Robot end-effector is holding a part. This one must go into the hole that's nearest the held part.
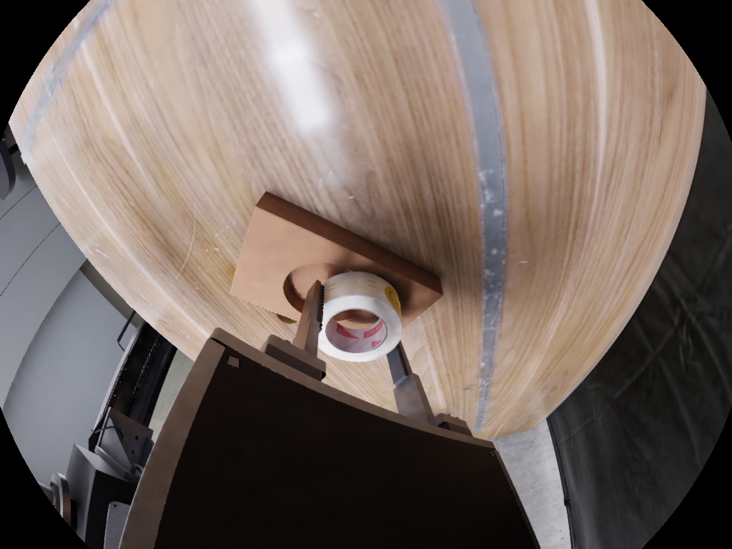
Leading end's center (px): [357, 306]
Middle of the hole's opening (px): [326, 295]
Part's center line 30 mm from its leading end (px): [356, 333]
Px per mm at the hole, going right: 1.2
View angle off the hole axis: 49.6°
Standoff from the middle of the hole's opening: 0.78 cm
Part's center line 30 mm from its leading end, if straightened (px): [355, 338]
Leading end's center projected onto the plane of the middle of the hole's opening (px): [358, 299]
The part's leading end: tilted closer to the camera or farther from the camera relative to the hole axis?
Farther
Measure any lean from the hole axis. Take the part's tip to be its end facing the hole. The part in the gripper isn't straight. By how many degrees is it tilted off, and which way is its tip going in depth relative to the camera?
12.1°, tip away from the camera
